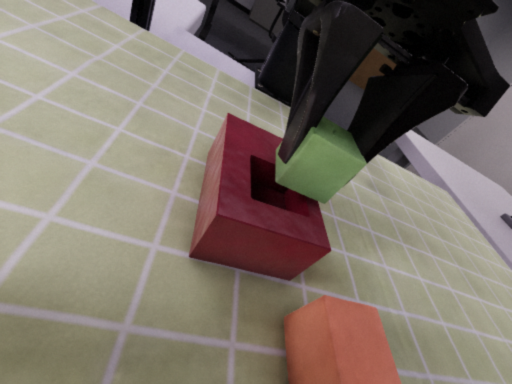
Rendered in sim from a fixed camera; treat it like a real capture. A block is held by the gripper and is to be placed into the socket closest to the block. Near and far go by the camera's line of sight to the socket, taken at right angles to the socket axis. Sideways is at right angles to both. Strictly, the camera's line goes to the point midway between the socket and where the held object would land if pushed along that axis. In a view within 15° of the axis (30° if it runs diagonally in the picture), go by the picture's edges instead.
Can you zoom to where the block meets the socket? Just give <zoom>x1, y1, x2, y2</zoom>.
<zoom>230, 110, 360, 240</zoom>
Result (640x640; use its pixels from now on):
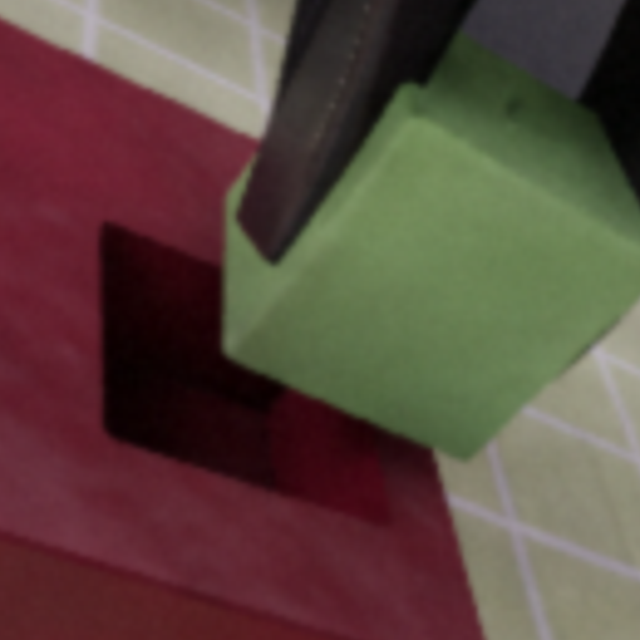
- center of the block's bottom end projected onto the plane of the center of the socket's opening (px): (320, 348)
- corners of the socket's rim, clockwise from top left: (99, 215), (348, 320), (399, 538), (102, 434)
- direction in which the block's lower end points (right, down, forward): [-0.48, 0.63, 0.61]
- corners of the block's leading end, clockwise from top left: (224, 189), (436, 298), (472, 472), (223, 355)
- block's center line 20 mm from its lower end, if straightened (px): (441, 210)

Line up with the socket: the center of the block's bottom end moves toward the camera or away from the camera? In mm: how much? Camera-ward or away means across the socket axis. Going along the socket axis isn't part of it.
toward, 15.7 mm

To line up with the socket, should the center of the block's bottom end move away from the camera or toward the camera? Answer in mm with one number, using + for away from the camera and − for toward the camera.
-15.7

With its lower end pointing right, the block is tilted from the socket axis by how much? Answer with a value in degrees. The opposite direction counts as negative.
0

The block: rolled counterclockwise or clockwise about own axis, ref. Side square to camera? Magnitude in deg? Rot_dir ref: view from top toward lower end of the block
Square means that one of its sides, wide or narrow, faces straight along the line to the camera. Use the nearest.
counterclockwise, 27°
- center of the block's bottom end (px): (342, 323)
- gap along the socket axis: 4.8 mm

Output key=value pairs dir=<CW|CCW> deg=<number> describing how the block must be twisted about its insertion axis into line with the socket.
dir=CCW deg=6

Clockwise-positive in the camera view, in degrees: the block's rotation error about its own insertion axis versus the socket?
6°
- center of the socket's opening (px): (242, 369)

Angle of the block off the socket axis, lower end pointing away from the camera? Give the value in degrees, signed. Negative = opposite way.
0
